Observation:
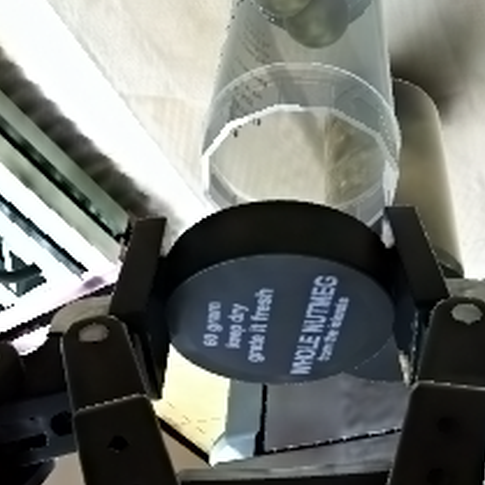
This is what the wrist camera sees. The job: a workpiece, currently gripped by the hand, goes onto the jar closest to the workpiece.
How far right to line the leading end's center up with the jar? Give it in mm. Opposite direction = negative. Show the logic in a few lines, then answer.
Leading end at x=278, y=277, jar at x=299, y=182
Gap along the axis ≈ 16.4 mm
Pushed straight on, it lands at x=282, y=223
Its miss has a component of 15.5 px left
Scale that way ≈ 4.37 px/mm
Offset = 15.5 / 4.37 = 3.5 mm
Answer: 3.5
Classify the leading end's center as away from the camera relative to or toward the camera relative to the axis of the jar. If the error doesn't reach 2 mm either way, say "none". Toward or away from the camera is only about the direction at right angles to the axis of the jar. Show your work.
Leading end at x=278, y=277, jar at x=299, y=182
Gap along the axis ≈ 16.4 mm
Pushed straight on, it lands at x=282, y=223
Its miss has a component of 41.1 px away from the camera
Scale that way ≈ 3.05 px/mm
Offset = 41.1 / 3.05 = 13.5 mm
Answer: Away
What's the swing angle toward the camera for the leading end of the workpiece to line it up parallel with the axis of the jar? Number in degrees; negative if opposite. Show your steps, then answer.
Leading end at x=278, y=277
10 mm back along its center line: x=279, y=315
If it were straight, that would be at x=276, y=314
The difference has a component of 0.4 px away from the camera
At about 2.71 px/mm, that's 0.4 / 2.71 = 0.1 mm
Its back end leans asin(0.1 / 10) = 1° that way, so its leading end points toward the camera
Answer: -1
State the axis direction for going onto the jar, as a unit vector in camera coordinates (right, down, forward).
[0.04, -0.75, 0.66]
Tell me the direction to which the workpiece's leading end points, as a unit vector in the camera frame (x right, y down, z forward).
[-0.03, -0.76, 0.65]
